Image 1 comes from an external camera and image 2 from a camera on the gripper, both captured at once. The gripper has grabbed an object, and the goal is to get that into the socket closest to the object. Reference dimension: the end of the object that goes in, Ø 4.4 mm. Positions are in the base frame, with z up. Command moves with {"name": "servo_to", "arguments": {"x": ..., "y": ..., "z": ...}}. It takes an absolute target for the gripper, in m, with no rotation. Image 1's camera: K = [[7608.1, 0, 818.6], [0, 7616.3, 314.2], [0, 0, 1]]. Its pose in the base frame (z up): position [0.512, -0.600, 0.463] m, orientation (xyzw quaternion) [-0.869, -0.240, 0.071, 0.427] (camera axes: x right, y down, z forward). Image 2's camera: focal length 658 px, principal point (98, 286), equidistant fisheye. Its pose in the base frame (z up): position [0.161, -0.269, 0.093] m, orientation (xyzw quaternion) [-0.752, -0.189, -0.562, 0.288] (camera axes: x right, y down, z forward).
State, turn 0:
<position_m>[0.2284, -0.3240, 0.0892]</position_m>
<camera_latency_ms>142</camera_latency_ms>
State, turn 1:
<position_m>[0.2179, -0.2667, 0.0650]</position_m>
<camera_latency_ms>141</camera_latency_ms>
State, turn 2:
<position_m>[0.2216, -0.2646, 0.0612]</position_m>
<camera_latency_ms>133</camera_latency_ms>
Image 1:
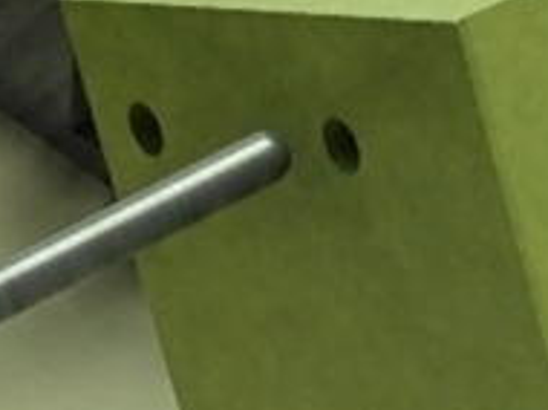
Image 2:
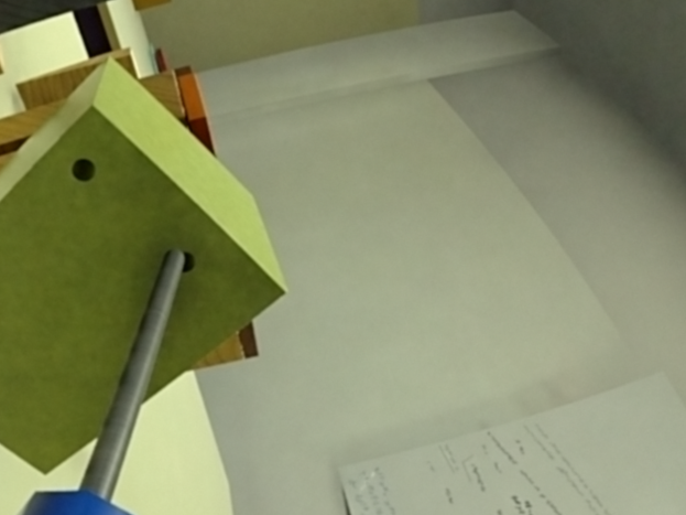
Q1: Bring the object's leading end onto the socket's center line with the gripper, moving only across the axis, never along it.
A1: {"name": "servo_to", "arguments": {"x": 0.2249, "y": -0.2659, "z": 0.0625}}
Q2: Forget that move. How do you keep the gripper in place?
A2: {"name": "servo_to", "arguments": {"x": 0.2216, "y": -0.2646, "z": 0.0612}}
